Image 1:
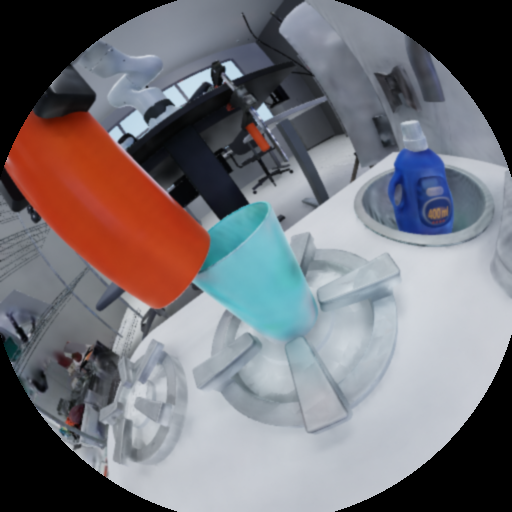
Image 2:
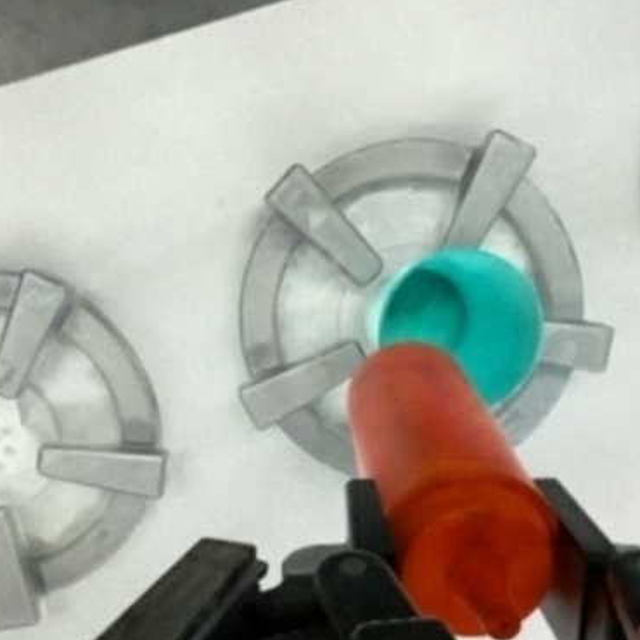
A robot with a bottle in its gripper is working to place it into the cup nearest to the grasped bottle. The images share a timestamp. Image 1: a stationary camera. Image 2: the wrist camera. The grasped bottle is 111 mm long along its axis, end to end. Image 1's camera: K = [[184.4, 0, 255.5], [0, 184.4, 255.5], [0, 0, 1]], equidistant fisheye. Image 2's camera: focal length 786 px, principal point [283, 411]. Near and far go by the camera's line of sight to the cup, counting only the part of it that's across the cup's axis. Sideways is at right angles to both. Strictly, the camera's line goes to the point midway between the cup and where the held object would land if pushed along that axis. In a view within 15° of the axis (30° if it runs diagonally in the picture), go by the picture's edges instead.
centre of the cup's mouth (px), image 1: [222, 234]
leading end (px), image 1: [178, 268]
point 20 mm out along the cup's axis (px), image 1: [194, 197]
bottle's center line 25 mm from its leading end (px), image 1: [127, 225]
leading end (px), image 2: [407, 399]
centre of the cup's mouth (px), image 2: [461, 333]
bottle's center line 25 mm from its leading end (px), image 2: [420, 429]
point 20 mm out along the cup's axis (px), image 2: [479, 340]
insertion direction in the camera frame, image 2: [-0.03, -0.19, 0.98]
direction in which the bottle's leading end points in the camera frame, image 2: [0.02, -0.33, 0.94]
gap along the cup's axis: 4 mm
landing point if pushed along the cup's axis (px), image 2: [405, 396]
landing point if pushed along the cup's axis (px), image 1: [185, 275]
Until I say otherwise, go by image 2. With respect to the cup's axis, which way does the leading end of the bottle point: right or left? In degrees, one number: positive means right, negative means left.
2
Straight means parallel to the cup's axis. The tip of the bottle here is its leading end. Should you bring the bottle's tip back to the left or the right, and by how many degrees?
The left, 2°
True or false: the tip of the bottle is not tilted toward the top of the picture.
False
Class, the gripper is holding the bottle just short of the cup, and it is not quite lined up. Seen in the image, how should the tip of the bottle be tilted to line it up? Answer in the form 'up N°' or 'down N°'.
down 8°
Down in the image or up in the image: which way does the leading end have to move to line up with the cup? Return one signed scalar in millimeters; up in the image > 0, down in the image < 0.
19
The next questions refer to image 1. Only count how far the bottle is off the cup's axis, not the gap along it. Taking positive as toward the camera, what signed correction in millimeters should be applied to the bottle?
-8 mm
